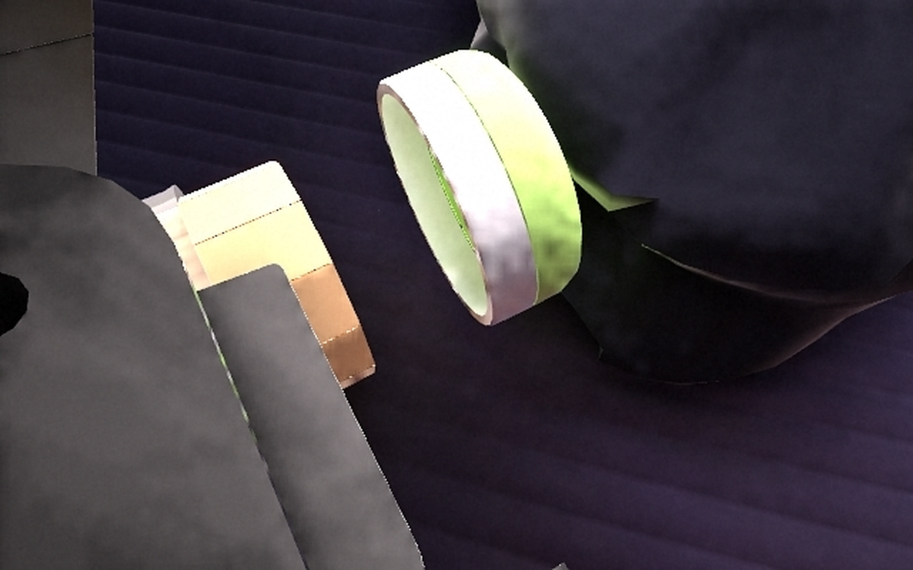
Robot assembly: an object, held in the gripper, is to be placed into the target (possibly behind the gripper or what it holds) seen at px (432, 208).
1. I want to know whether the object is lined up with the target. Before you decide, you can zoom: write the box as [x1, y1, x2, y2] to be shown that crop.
[200, 0, 650, 450]
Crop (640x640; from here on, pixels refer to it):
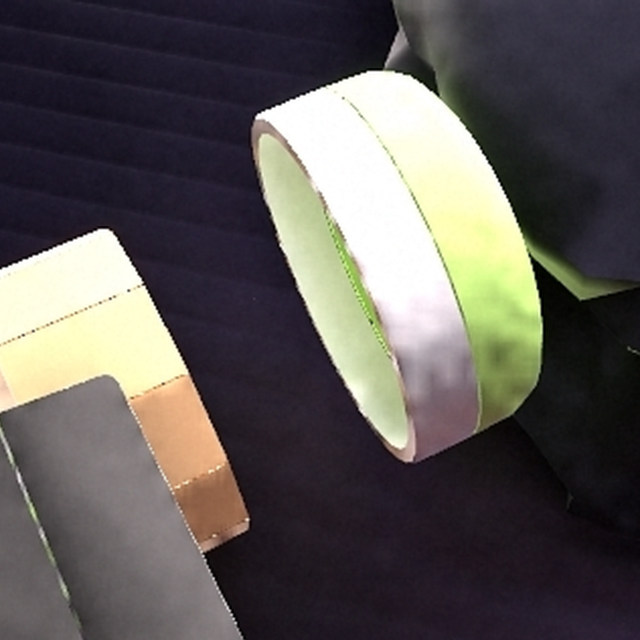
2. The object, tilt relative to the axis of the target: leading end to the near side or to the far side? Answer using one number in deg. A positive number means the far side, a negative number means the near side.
+5
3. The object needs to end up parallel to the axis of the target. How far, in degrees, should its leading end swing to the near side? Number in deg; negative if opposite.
+5
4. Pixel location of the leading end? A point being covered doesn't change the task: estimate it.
(176, 381)
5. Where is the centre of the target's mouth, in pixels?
(330, 296)
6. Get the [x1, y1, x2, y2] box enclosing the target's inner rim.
[258, 133, 406, 448]
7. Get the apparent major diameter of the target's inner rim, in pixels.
343
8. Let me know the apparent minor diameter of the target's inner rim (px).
59
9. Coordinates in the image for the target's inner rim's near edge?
(361, 281)
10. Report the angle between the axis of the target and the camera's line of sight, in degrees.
80
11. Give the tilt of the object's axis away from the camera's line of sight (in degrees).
86
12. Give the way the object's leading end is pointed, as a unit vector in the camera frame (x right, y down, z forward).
[0.87, -0.42, 0.24]
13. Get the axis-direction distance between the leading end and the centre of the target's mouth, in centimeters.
2.09
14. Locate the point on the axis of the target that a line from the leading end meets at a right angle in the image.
(170, 368)
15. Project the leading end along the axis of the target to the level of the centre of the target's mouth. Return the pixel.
(334, 310)
